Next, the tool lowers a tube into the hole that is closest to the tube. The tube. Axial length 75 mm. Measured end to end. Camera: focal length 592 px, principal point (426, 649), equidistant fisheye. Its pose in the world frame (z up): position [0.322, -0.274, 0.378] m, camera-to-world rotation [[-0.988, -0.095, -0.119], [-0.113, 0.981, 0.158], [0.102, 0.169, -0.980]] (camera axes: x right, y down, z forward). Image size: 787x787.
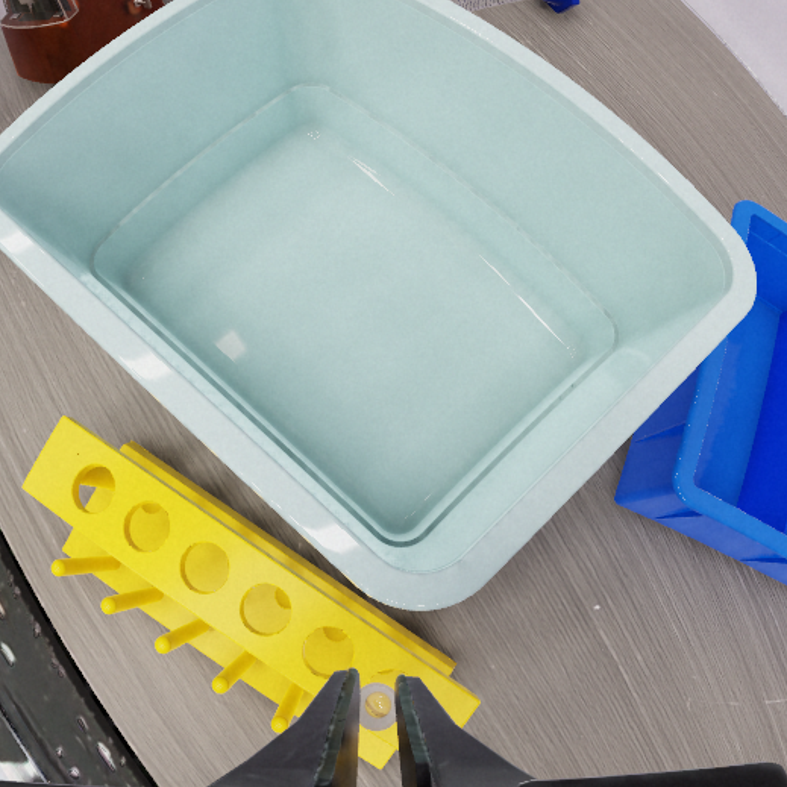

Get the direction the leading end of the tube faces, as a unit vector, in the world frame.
[-0.05, 0.25, -0.97]
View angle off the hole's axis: 14°
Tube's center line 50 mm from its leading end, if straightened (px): (382, 749)
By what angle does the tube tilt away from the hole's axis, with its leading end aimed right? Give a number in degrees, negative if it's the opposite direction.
1
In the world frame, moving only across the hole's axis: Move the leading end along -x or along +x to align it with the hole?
-x
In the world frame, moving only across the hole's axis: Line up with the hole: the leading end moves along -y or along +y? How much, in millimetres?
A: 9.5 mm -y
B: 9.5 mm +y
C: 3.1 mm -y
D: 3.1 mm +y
D
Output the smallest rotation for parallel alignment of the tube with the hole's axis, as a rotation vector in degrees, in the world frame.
[-14, -3, 0]
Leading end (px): (378, 704)
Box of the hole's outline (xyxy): [365, 669, 416, 718]
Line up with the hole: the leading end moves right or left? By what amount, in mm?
Right, 6.0 mm
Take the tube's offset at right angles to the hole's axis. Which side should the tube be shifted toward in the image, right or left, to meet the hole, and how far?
Right, 6.0 mm
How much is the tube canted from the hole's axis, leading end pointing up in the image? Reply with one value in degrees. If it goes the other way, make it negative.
-15
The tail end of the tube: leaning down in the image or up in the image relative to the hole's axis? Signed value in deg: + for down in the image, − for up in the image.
-15
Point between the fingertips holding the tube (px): (375, 666)
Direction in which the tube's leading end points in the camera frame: [-0.07, 0.09, 0.99]
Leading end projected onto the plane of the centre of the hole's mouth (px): (376, 686)
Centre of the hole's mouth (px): (390, 694)
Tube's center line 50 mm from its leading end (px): (377, 706)
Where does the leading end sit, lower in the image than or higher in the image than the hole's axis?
Higher
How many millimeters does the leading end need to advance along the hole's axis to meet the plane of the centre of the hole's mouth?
Can't tell exactly when looking along the axis: probably 21 to 47 mm. A side view would help.
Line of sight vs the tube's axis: 1°
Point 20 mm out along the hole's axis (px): (393, 706)
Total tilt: 15°
